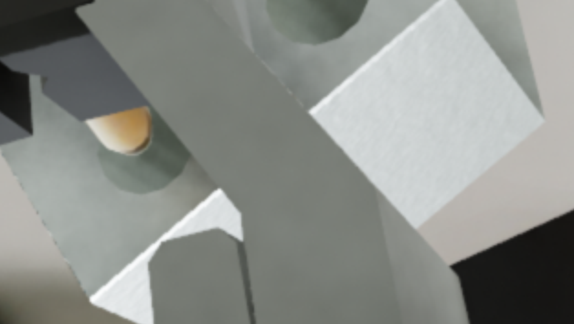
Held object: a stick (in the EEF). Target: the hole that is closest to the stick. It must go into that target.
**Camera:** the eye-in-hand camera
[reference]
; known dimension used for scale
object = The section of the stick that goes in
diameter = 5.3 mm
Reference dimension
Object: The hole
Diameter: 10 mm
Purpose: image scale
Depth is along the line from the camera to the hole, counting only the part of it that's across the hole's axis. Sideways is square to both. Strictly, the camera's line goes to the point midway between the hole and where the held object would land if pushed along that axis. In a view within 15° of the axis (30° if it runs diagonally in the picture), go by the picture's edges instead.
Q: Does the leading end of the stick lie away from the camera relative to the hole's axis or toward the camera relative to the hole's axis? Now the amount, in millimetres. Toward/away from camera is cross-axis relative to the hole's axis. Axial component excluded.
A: toward, 0.3 mm

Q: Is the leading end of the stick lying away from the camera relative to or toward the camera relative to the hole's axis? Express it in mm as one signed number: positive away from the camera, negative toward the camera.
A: -0.3

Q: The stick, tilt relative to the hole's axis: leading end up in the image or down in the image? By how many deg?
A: down, 14 degrees

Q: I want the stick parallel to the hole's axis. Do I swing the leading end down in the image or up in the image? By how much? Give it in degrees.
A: up, 14 degrees

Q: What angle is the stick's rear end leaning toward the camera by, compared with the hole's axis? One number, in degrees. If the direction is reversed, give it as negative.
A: -8

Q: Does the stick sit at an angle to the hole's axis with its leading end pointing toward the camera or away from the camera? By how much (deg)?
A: toward, 8 degrees

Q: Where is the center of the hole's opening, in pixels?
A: (145, 141)

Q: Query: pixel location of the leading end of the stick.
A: (135, 140)

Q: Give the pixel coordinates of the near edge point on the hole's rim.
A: (185, 167)

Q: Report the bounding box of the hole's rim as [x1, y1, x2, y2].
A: [97, 90, 194, 193]

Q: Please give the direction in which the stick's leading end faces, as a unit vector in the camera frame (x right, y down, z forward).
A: [0.42, 0.64, 0.64]

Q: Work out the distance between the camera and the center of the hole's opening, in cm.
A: 13.6 cm

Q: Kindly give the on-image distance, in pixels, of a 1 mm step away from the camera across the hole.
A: 9.4

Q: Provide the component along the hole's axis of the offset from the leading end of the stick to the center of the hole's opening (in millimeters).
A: 1.9 mm

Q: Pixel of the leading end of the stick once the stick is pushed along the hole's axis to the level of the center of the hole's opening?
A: (145, 146)
